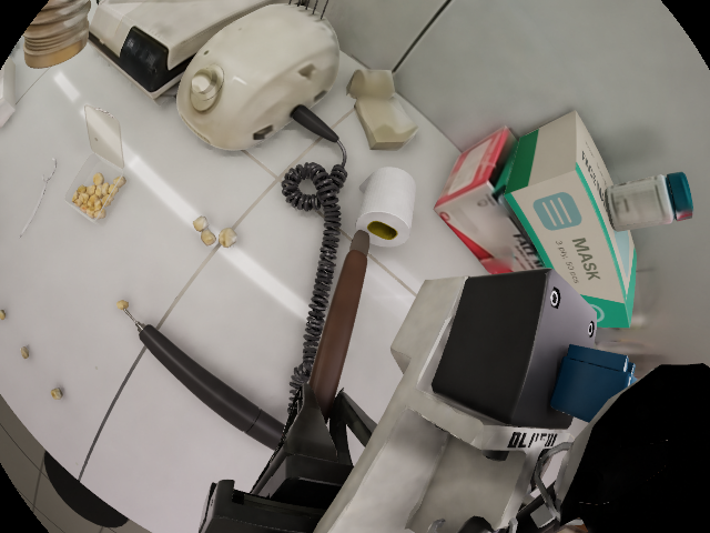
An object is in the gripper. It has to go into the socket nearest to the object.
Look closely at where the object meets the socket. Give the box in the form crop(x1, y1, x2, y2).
crop(310, 210, 430, 330)
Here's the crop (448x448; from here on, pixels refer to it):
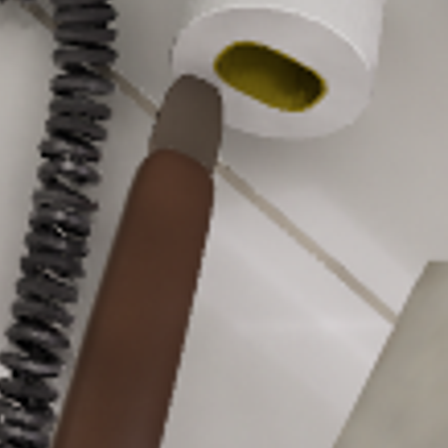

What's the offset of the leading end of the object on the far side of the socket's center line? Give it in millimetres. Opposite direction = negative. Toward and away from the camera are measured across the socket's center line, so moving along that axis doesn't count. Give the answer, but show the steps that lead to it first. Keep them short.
Leading end at (202, 80), socket at (270, 77)
Gap along the axis ≈ 1.1 mm
Pushed straight in, it lands at (203, 76)
Its miss has a component of 14.5 px away from the camera
Scale that way ≈ 2.89 px/mm
Offset = 14.5 / 2.89 = 5.0 mm
Answer: 5.0

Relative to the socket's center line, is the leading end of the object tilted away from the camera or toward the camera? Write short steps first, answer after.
If it were straight, the object would be seen about 53° from end-on
It's seen about 51° from end-on
Its tail end leans 53 - 51 = 2° toward the camera, so its leading end points away from the camera
Answer: away

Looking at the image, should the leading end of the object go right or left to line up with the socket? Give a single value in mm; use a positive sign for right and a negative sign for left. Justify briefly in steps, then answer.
Leading end at (202, 80), socket at (270, 77)
Gap along the axis ≈ 1.1 mm
Pushed straight in, it lands at (203, 76)
Its miss has a component of 65.5 px left
Scale that way ≈ 4.67 px/mm
Offset = 65.5 / 4.67 = 14.0 mm
Answer: 14.0
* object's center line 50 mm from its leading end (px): (148, 281)
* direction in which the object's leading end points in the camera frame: [0.22, -0.82, 0.52]
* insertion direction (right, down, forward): [0.22, -0.84, 0.50]
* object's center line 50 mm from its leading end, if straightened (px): (148, 284)
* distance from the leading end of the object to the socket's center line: 14.9 mm
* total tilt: 2 degrees
